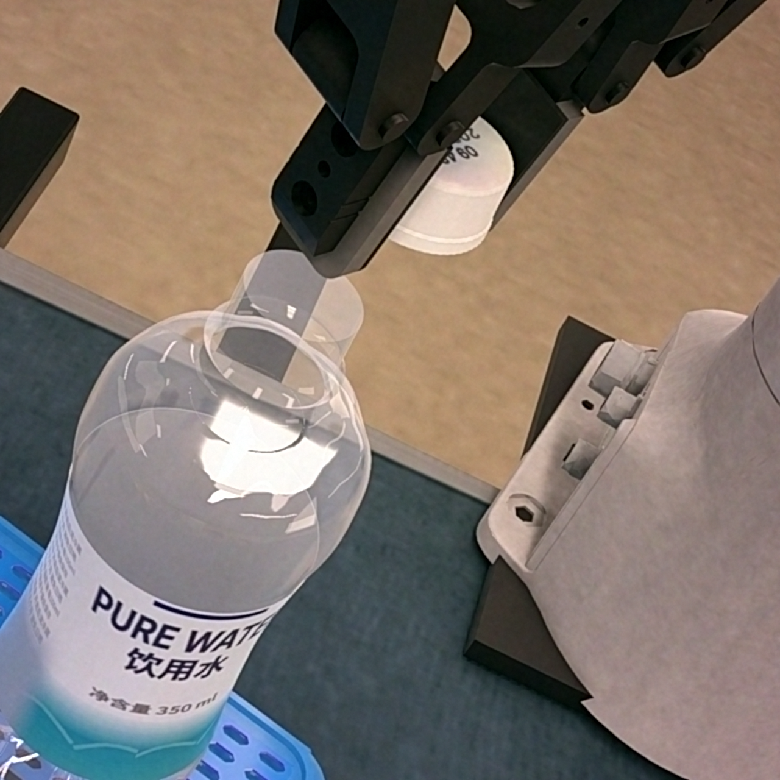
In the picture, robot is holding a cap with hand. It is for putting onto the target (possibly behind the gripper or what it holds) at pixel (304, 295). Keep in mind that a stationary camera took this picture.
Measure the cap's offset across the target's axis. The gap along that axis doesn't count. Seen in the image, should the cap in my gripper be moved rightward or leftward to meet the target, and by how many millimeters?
Leftward, 9.8 mm
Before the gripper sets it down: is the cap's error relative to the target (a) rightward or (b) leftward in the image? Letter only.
a
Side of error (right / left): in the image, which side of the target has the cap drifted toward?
Right
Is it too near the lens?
No
